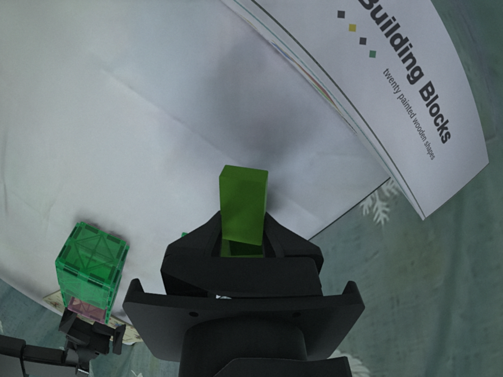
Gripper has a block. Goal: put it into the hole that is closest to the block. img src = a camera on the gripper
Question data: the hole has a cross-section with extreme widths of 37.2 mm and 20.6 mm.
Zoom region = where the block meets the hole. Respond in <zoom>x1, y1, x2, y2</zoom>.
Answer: <zoom>150, 140, 310, 300</zoom>
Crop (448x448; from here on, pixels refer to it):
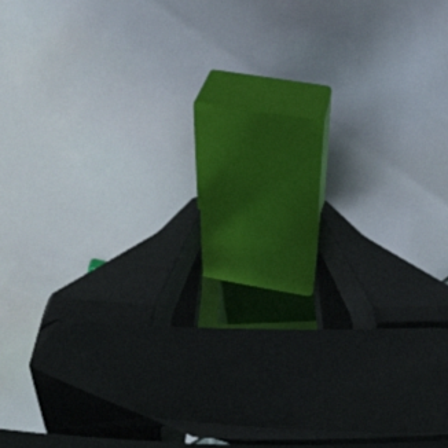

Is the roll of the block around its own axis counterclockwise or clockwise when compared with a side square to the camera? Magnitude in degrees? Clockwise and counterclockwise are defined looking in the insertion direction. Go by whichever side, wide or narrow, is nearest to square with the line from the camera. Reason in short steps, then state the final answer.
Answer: Across its leading end, its midline runs from (207, 257) to (315, 277)
Square to the camera, that would run from (205, 263) to (316, 271)
So it's rolled about 8° clockwise
Answer: Clockwise, 8°

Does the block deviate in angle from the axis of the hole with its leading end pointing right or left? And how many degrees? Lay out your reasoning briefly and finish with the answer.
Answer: Leading end at (261, 267)
50 mm back along its center line: (272, 122)
If it were straight, that would be at (247, 120)
The difference has a component of 24.1 px right
At about 4.33 px/mm, that's 24.1 / 4.33 = 5.6 mm
Its tail end leans asin(5.6 / 50) = 6° that way, so its leading end points left
Answer: Left, 6°

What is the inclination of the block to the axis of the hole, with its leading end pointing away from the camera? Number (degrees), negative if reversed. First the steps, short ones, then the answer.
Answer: If it were straight, the block would be seen about 43° from end-on
It's seen about 42° from end-on
Its tail end leans 43 - 42 = 1° toward the camera, so its leading end points away from the camera
Answer: 1

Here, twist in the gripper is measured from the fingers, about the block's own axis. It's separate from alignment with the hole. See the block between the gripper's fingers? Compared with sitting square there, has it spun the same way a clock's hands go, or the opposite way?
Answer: It has spun the same way as a clock's hands, by 12°.

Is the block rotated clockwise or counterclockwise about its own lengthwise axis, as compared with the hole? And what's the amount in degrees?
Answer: Clockwise, 11°

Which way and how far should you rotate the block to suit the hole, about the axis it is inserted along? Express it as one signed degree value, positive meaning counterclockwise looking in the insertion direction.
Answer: +11°

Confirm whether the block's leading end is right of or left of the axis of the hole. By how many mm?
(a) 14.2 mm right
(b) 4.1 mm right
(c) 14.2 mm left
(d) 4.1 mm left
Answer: d

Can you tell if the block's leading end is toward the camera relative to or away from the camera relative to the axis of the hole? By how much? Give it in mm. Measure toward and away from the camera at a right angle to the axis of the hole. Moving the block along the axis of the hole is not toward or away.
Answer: Toward, 9.2 mm

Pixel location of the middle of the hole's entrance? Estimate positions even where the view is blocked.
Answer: (277, 296)

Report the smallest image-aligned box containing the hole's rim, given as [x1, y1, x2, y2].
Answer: [216, 269, 340, 324]

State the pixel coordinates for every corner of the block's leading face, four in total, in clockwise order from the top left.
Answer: (213, 239), (319, 258), (312, 297), (200, 276)

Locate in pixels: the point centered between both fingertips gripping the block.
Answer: (258, 218)

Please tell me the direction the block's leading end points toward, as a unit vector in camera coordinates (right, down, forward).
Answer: [-0.07, 0.79, 0.61]

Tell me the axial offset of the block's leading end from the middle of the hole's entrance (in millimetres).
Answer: 24.1 mm

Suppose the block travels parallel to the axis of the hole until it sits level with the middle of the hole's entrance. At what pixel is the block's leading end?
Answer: (266, 321)
